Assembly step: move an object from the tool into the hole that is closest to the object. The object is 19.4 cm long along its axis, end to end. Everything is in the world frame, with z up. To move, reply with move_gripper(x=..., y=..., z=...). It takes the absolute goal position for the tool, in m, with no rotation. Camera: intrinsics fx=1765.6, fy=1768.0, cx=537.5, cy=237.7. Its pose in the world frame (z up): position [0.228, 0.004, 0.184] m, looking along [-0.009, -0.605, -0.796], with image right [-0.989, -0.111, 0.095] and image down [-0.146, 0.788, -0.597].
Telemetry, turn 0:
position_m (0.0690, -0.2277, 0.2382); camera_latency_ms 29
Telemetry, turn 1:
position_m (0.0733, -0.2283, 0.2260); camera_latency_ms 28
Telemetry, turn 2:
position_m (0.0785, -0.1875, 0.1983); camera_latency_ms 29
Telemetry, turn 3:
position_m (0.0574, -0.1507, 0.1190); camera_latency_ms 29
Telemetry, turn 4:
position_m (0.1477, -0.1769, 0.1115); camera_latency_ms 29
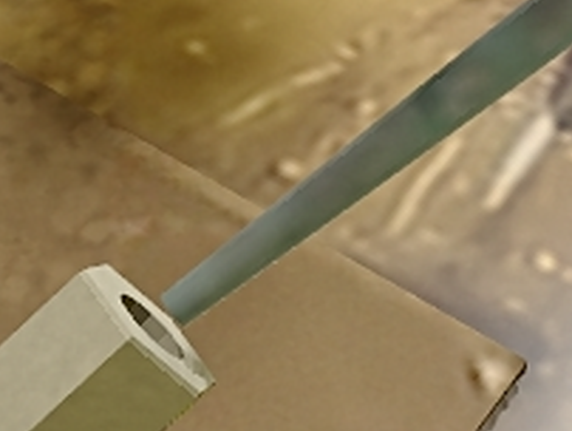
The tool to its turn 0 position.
move_gripper(x=0.0690, y=-0.2277, z=0.2382)
